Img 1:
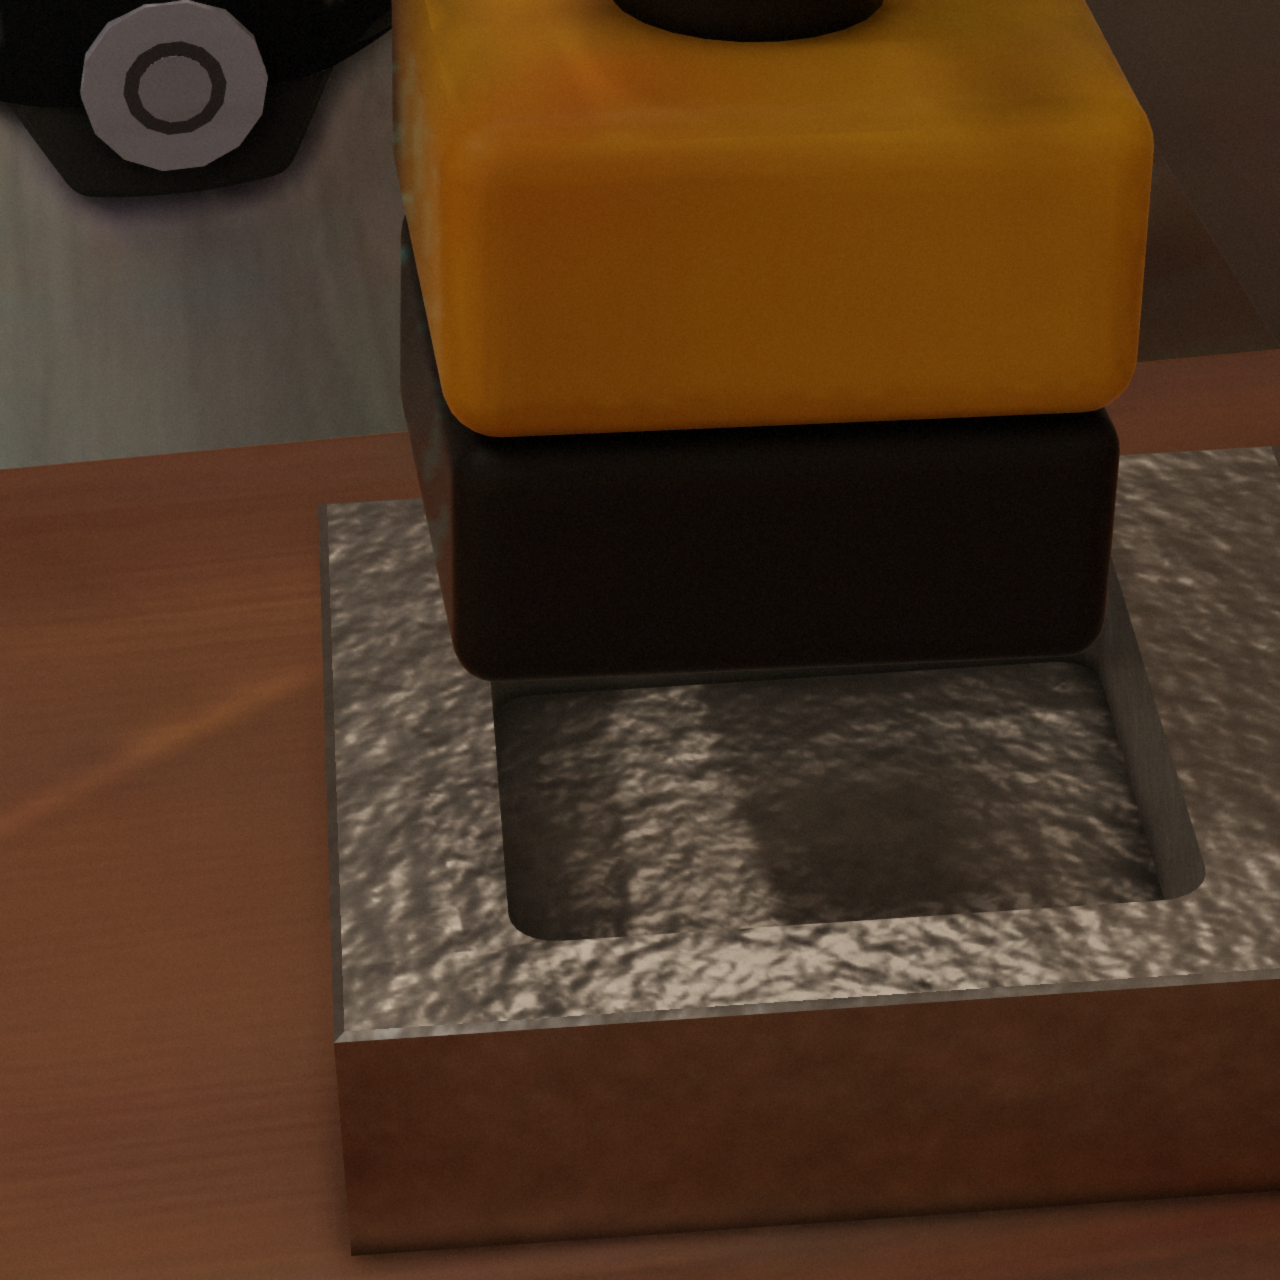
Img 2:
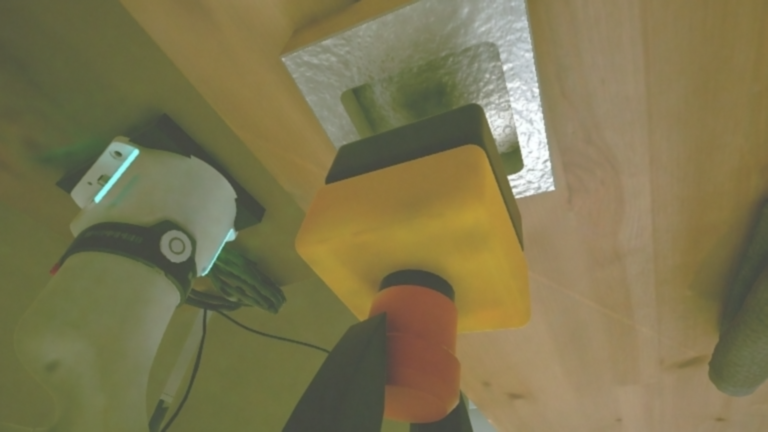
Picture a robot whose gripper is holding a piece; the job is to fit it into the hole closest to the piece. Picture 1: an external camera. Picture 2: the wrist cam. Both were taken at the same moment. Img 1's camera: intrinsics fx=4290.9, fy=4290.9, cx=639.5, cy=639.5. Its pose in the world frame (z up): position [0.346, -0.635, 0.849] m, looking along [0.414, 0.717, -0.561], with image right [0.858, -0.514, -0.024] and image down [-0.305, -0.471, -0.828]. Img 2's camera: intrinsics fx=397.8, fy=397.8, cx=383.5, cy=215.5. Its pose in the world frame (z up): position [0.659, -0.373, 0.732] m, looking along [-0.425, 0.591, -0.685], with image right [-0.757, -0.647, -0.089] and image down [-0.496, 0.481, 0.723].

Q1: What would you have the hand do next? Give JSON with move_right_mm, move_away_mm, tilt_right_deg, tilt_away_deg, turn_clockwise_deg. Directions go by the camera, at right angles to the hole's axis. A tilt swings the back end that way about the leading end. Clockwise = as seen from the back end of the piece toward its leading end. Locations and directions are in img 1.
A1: {"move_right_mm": 10.5, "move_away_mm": -4.3, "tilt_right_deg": -3, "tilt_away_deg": -5, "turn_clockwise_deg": 4}
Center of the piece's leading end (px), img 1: (734, 527)
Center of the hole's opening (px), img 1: (825, 720)
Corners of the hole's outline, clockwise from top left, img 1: (478, 562), (1101, 524), (1216, 897), (511, 944)
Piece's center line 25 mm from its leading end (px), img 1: (744, 331)
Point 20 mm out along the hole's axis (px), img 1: (826, 578)
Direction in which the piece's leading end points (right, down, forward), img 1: [-0.03, 0.87, 0.49]
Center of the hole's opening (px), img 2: (436, 134)
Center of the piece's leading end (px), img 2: (432, 181)
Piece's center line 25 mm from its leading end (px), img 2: (426, 216)
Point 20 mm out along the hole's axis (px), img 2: (436, 158)
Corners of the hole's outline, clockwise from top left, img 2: (336, 93), (495, 36), (525, 171), (395, 202)
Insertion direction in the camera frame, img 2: [0.09, -0.72, 0.69]
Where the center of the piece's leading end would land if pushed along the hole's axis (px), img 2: (432, 152)
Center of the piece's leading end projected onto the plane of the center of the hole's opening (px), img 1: (737, 699)
